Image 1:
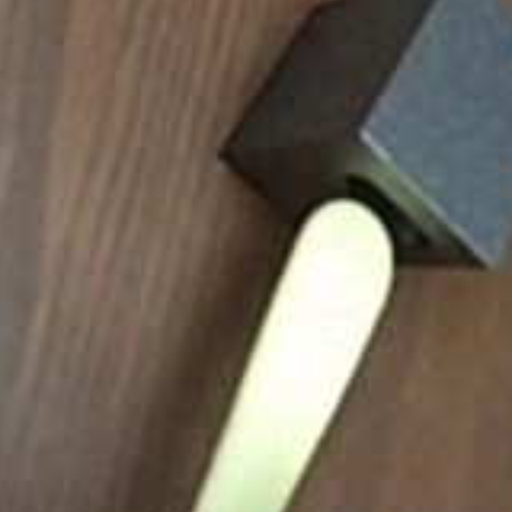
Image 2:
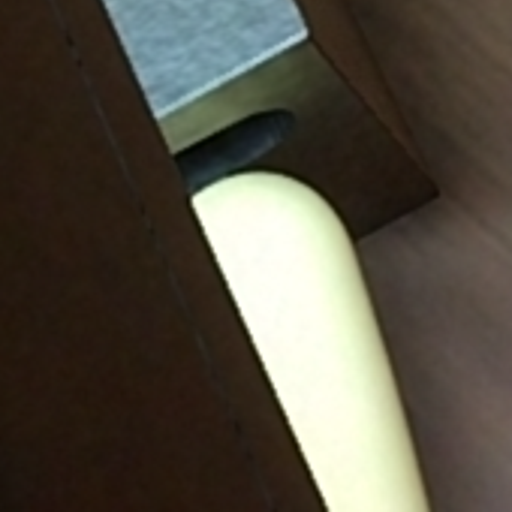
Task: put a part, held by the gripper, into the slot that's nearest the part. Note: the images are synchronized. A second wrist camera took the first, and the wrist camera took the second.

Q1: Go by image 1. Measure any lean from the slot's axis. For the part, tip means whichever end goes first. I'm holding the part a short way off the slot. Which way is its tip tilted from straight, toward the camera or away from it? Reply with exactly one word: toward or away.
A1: away
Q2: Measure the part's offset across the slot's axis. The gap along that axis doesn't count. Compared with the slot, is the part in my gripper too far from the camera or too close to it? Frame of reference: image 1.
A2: It's too far from the camera.
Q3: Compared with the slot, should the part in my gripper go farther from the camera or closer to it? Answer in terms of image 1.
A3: It should go closer to the camera.
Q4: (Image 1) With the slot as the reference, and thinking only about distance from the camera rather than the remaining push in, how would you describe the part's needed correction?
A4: Closer to the camera
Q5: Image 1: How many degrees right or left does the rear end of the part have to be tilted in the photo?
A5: 5° left.
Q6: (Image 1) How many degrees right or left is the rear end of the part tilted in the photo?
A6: 5° right.
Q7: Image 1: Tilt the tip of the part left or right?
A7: Right
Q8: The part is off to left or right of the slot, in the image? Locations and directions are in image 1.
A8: Left
